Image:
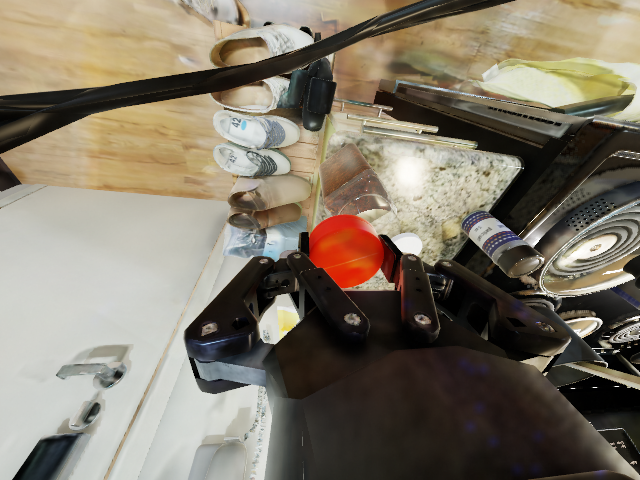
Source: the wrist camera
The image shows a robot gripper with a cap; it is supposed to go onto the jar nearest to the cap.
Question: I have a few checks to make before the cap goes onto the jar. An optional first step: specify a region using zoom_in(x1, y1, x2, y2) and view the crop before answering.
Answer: zoom_in(230, 110, 430, 310)
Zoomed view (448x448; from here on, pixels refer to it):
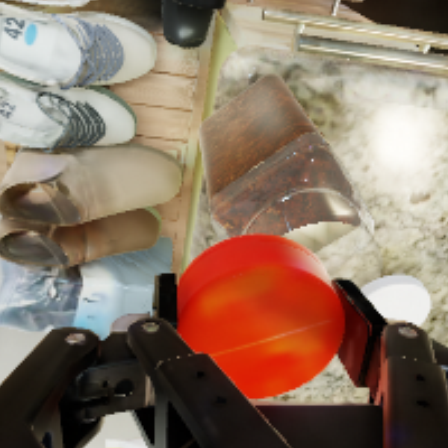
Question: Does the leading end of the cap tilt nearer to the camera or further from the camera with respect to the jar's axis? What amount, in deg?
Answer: 7° further
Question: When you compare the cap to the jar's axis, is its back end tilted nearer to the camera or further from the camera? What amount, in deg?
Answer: 7° nearer
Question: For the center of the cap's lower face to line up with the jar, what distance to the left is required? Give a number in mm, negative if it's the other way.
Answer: -24
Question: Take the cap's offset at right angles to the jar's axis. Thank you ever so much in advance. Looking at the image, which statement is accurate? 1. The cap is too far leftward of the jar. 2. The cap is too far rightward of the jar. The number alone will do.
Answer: 1
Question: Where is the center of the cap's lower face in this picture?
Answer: [251, 302]
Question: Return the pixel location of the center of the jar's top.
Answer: [315, 279]
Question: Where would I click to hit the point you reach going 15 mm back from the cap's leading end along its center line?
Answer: [258, 327]
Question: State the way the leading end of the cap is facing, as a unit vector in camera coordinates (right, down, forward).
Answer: [-0.05, -0.54, 0.84]
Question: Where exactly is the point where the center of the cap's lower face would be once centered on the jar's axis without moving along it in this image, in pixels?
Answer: [321, 294]
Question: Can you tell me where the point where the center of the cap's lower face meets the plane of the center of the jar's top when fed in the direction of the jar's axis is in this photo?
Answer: [248, 286]
